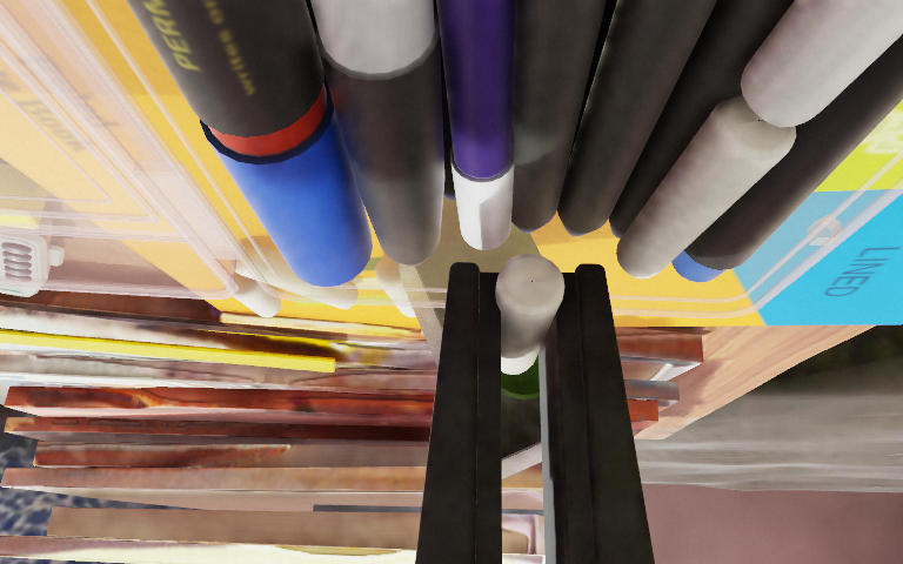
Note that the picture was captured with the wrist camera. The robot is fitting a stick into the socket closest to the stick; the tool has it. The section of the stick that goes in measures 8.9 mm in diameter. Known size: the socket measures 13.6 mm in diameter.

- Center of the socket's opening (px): (523, 357)
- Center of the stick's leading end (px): (512, 353)
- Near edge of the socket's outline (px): (512, 393)
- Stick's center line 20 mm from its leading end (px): (521, 319)
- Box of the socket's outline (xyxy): [485, 321, 561, 394]
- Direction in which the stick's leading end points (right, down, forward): [0.01, 0.35, 0.94]
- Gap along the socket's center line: 0.9 mm
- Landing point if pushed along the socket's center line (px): (512, 354)
